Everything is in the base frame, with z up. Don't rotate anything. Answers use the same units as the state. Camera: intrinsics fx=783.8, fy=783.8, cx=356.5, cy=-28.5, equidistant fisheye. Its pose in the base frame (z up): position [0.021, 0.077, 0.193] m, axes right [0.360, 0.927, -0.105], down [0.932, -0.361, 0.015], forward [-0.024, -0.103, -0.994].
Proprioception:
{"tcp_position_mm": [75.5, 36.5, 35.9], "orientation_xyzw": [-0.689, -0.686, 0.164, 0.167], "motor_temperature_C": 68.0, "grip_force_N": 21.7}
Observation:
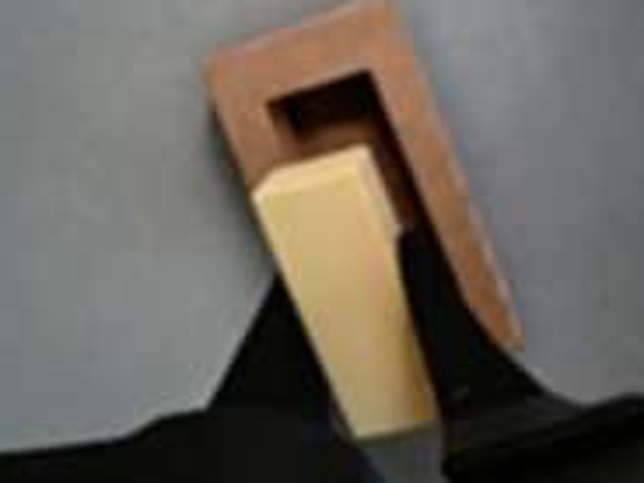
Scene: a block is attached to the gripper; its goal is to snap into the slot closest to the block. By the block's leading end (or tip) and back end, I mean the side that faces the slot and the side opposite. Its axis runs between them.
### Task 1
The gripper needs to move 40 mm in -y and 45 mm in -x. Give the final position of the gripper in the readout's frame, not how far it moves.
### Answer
[30.5, -3.5, 35.9]

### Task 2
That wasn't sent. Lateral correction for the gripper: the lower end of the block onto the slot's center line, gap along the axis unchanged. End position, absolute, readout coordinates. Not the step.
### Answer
[63.1, 40.3, 35.9]

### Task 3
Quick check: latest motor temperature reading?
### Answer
68.0 C
